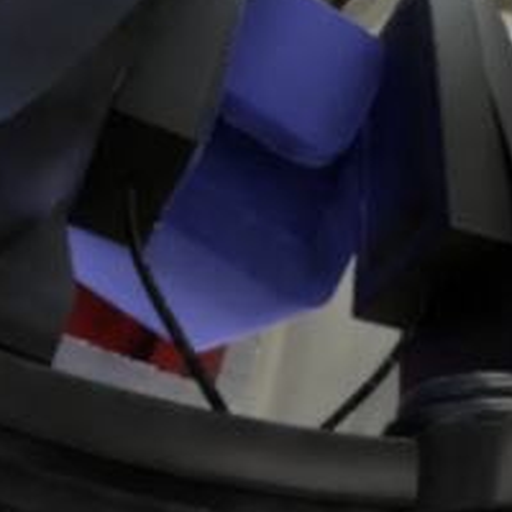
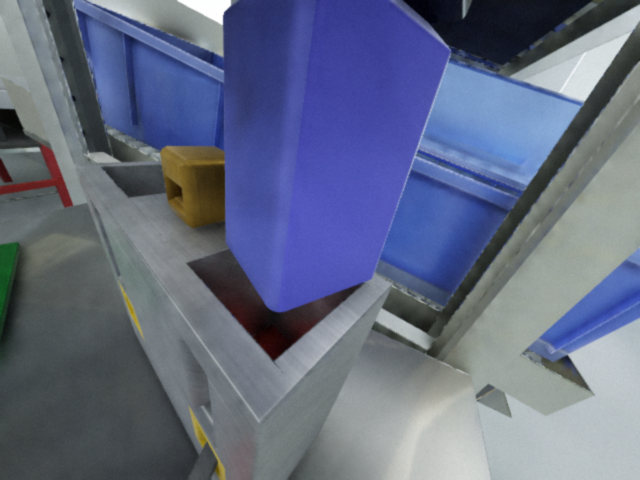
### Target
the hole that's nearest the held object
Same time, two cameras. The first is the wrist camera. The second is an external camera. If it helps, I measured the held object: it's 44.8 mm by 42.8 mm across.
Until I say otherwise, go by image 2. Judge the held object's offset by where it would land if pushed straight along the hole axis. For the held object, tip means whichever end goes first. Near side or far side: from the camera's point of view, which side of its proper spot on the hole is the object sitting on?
Far side

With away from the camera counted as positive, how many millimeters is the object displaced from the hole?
6 mm

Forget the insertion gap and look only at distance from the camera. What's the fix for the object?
Move it toward the camera.

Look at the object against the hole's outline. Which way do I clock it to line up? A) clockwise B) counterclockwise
B

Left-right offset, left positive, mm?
-6 mm

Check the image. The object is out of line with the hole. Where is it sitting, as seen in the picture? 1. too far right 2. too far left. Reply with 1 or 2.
1

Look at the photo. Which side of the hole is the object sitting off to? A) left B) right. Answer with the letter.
B

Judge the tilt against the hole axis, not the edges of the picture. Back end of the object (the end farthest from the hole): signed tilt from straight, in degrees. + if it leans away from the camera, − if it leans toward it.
5°
